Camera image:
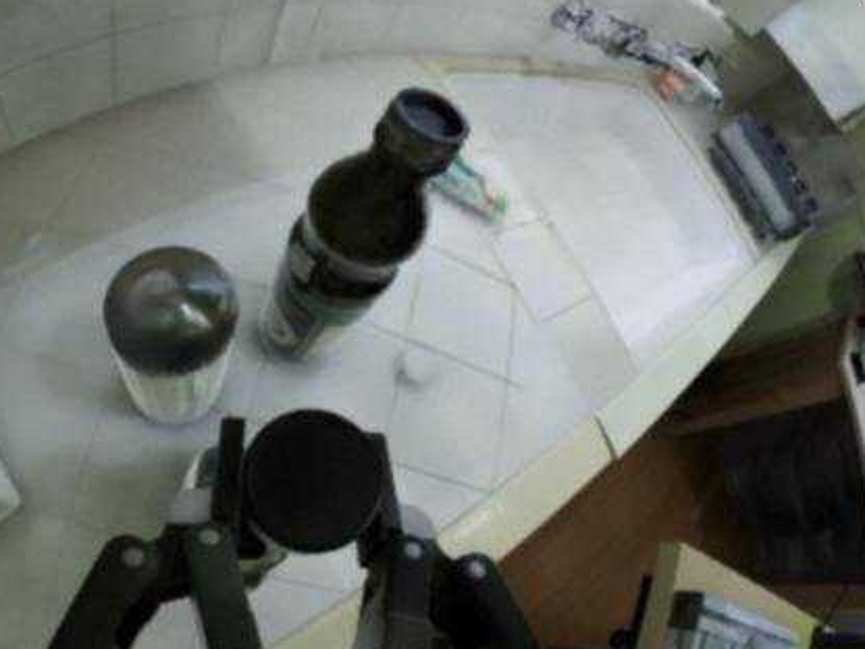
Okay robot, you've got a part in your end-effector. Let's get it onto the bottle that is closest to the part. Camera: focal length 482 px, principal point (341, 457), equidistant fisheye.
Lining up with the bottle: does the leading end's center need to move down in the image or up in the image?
down

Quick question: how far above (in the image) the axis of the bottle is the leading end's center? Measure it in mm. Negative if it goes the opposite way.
9
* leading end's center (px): (304, 486)
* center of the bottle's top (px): (249, 517)
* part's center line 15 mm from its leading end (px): (314, 479)
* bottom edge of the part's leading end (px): (304, 555)
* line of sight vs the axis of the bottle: 6.5 degrees
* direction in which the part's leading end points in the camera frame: [-0.26, 0.18, 0.95]

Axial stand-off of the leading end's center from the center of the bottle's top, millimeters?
Can't tell exactly when looking along the axis: roughly 23 to 41 mm. A side view would help.
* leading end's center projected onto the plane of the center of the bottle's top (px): (285, 493)
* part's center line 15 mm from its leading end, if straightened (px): (317, 482)
